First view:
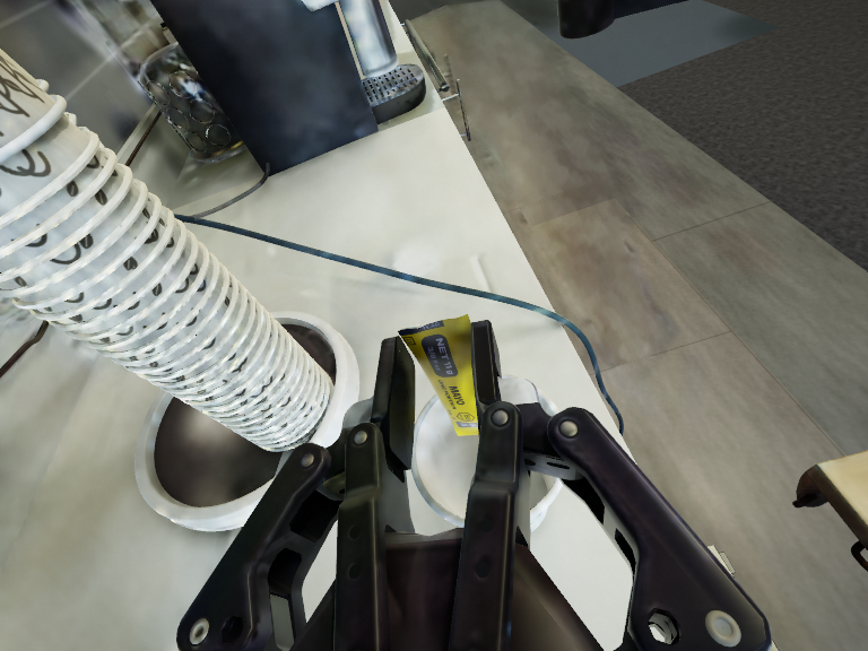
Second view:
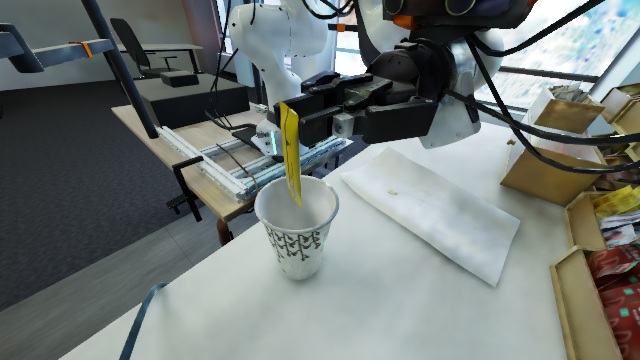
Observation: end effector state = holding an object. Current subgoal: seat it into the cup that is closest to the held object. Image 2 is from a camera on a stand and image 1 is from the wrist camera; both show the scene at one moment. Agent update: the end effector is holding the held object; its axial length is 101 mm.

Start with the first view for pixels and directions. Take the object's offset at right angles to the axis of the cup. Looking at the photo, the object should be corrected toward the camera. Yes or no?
Yes
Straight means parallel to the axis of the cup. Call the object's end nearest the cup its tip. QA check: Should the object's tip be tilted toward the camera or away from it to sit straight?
The tip should be tilted 3° away from the camera.
